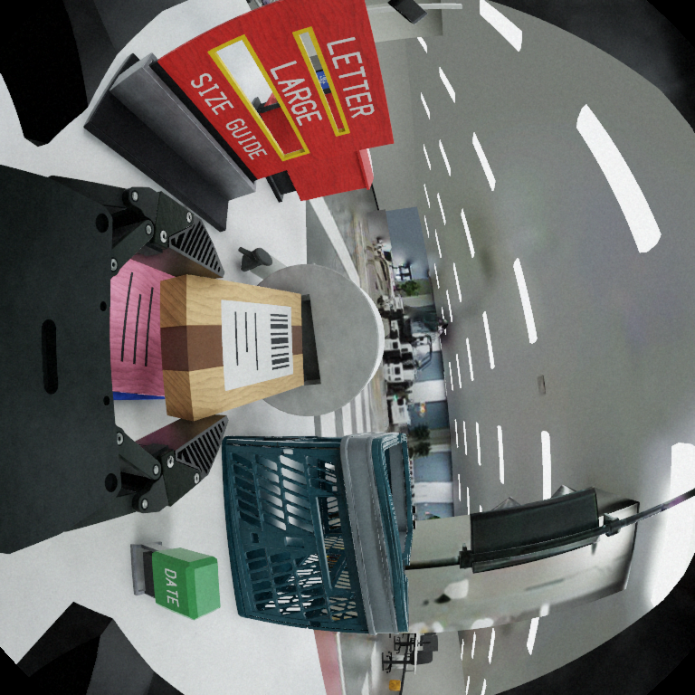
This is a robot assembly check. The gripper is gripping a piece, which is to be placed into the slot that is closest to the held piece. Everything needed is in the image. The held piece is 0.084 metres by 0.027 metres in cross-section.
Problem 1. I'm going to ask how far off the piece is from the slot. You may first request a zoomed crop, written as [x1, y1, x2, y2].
[100, 230, 310, 440]
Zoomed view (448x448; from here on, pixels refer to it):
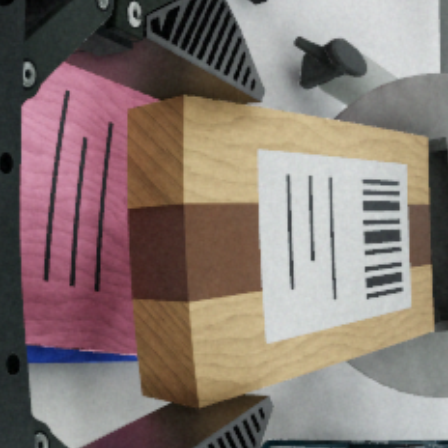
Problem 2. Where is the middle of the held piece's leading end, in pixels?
(403, 234)
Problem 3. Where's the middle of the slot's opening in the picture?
(428, 236)
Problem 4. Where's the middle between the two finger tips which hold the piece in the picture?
(247, 249)
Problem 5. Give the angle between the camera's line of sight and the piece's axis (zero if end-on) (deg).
31°
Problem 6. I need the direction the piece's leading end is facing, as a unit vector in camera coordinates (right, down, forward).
[0.36, -0.06, 0.93]
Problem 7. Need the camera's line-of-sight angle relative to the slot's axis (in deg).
20°
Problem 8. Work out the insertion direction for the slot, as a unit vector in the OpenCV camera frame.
[0.20, -0.05, 0.98]
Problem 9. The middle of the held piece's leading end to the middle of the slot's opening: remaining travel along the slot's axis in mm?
4.7 mm
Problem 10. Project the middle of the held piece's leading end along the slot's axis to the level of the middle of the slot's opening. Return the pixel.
(407, 234)
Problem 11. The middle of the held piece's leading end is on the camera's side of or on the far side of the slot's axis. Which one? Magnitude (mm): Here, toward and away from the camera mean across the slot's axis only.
far side, 9.7 mm
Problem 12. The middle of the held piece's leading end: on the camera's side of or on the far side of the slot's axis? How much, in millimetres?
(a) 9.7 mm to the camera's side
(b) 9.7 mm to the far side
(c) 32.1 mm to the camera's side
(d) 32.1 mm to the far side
b
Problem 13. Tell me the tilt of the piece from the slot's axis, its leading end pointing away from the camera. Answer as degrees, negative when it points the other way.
-9
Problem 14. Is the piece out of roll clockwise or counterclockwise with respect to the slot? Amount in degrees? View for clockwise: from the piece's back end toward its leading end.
clockwise, 6°
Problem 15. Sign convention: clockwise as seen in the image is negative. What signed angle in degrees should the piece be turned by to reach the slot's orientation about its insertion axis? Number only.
6
